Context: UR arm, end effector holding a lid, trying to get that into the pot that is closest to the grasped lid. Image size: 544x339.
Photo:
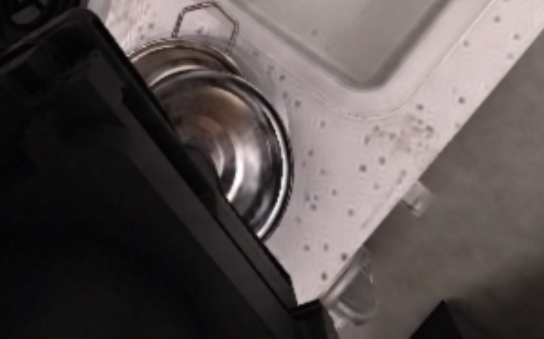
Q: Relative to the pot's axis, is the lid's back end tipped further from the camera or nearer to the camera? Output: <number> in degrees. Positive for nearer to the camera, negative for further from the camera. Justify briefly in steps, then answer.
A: If it were straight, the lid would be seen about 21° from end-on
It's seen about 21° from end-on
Its back end leans 21 - 21 = 0°
So: 0
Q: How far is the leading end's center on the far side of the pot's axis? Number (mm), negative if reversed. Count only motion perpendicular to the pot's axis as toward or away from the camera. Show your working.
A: Leading end at (195, 162), pot at (166, 128)
Gap along the axis ≈ 8.4 mm
Pushed straight in, it lands at (201, 162)
Its miss has a component of 38.3 px nearer to the camera
Scale that way ≈ 1.81 px/mm
Offset = 38.3 / 1.81 = 21.2 mm
So: -21.2
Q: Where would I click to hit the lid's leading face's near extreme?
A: (294, 172)
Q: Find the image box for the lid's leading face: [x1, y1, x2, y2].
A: [113, 68, 294, 267]
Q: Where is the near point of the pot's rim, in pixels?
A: (256, 135)
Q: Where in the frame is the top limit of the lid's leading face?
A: (203, 68)
